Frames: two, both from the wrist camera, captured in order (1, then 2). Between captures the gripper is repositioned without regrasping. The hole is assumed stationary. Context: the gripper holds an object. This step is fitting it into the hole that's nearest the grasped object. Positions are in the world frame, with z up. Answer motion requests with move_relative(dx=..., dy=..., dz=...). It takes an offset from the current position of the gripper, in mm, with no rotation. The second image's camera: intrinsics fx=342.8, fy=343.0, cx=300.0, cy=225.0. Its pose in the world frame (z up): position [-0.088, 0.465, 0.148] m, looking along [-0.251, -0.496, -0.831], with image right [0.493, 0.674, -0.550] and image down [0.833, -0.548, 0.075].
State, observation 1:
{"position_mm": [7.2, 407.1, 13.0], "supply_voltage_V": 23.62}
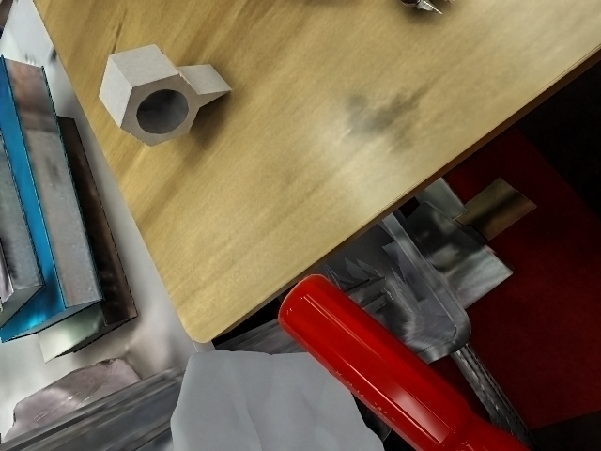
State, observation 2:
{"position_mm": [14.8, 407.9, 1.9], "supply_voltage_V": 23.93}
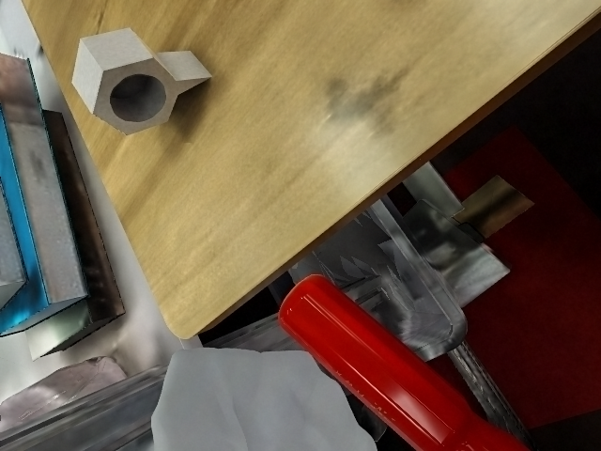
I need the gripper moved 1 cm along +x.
move_relative(dx=10.0, dy=0.0, dz=0.0)
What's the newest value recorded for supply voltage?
23.93 V
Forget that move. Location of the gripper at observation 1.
[7.2, 407.1, 13.0]
